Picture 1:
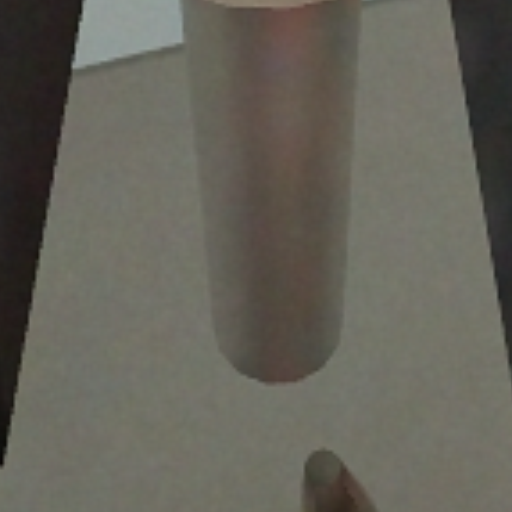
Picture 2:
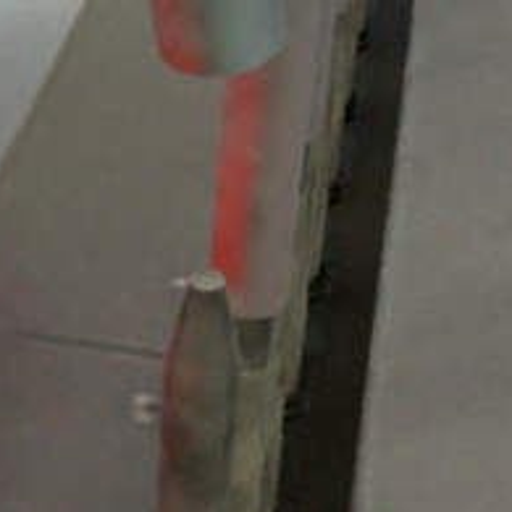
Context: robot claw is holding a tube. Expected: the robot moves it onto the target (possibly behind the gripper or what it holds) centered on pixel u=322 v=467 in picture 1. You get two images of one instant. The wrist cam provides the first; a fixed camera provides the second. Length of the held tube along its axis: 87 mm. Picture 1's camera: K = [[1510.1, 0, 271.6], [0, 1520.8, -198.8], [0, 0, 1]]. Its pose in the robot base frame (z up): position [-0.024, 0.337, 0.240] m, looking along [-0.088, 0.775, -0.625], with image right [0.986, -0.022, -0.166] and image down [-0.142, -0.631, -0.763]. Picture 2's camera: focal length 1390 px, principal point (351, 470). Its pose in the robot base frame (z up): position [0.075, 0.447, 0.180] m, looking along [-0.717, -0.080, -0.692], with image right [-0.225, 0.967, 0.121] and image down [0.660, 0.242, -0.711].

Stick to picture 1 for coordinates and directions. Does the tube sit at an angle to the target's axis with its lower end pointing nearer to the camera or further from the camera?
further
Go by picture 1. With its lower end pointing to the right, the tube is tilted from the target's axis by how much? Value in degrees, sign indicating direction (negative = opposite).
-6
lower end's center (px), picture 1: (277, 318)
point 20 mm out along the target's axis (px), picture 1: (291, 364)
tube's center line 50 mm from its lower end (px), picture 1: (271, 10)
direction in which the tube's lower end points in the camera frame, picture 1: [0.01, 0.67, 0.74]
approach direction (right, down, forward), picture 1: [0.17, 0.76, 0.63]
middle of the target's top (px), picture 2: (207, 279)
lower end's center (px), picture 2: (221, 39)
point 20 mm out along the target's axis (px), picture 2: (217, 115)
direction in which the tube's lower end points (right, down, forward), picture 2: [0.07, 0.63, 0.77]
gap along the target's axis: 28.0 mm
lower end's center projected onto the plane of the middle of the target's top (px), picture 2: (206, 279)
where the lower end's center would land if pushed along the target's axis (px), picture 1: (321, 468)
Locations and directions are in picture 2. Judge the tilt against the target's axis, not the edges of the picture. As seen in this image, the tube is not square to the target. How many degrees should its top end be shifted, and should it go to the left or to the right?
11 degrees, to the right
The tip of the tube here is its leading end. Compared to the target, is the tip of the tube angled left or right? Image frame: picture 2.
Right.
